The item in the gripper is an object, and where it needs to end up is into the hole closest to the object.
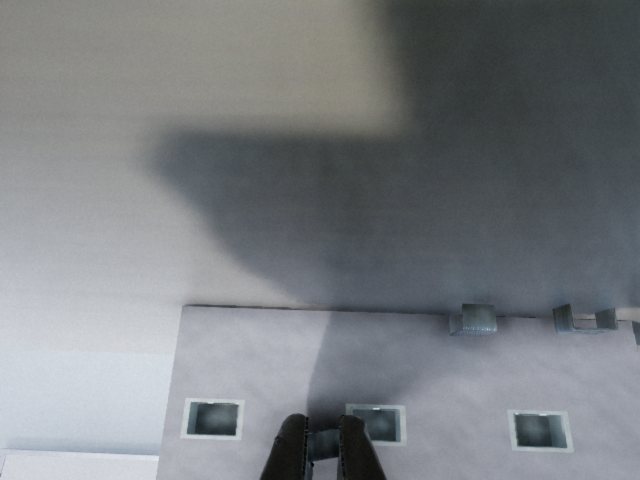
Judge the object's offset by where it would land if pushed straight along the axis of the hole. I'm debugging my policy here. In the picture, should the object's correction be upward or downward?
Upward

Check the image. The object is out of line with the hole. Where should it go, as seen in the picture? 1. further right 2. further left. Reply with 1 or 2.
1

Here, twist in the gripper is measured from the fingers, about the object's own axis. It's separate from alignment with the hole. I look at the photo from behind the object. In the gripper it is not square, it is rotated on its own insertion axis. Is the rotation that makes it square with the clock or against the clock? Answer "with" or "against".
with

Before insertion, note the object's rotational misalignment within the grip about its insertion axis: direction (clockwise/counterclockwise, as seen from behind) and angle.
Counterclockwise, 11°

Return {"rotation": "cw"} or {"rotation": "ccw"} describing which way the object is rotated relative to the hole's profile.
{"rotation": "ccw"}

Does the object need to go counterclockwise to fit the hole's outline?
No
